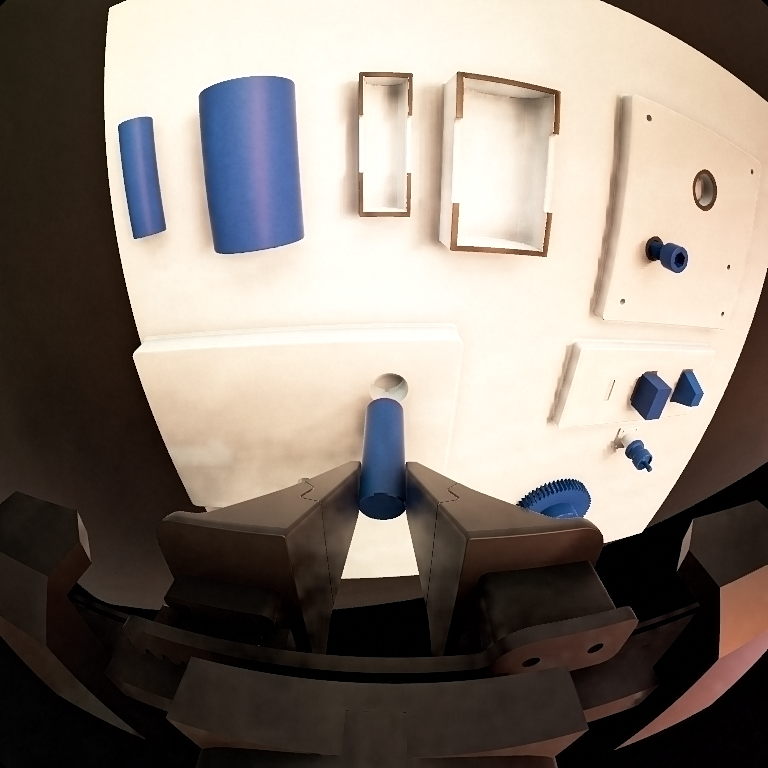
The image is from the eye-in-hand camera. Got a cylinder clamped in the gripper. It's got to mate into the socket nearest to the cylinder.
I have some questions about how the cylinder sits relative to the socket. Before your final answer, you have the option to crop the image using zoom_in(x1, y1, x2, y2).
zoom_in(250, 300, 450, 500)
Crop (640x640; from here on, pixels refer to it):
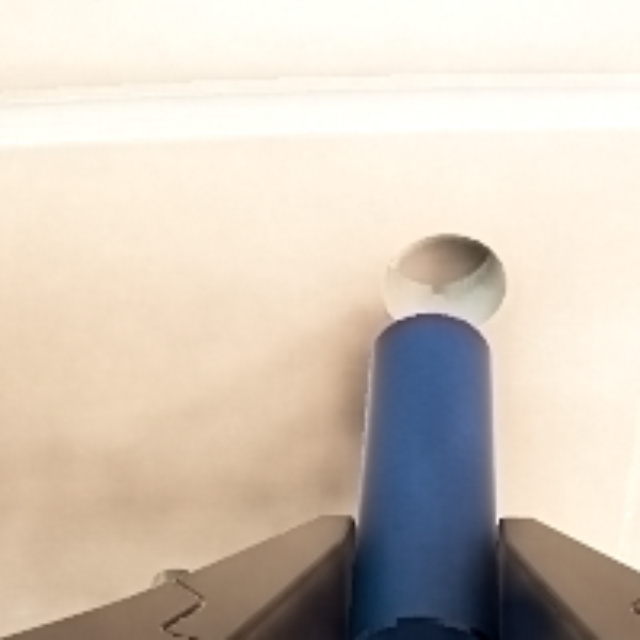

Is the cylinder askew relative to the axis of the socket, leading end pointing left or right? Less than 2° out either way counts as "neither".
Right

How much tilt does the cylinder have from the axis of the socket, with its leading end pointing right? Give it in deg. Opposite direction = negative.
5

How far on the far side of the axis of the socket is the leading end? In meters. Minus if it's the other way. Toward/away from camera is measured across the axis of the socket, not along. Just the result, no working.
0.0047

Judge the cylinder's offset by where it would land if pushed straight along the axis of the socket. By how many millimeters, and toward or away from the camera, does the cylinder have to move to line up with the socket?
4.7 mm toward the camera.

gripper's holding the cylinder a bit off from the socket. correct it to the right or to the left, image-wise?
to the right

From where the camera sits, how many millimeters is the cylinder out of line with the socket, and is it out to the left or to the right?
3.0 mm, to the left

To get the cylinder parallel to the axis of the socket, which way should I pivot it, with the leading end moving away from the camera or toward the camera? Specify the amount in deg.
4° away

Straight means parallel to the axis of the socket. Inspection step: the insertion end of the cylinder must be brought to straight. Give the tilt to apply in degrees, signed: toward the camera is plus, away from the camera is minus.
-4°

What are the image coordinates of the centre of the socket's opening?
(444, 288)

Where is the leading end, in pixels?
(431, 357)

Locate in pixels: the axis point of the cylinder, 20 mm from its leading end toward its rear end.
(428, 466)

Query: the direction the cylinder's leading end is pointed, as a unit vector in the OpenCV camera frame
[0.02, -0.59, 0.80]

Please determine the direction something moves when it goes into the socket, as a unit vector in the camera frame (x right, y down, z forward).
[-0.07, -0.53, 0.84]

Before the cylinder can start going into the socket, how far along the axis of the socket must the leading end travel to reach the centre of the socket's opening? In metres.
0.0091 m

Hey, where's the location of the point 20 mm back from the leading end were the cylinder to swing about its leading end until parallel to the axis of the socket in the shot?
(442, 456)

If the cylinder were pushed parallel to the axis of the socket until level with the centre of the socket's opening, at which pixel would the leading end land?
(427, 319)
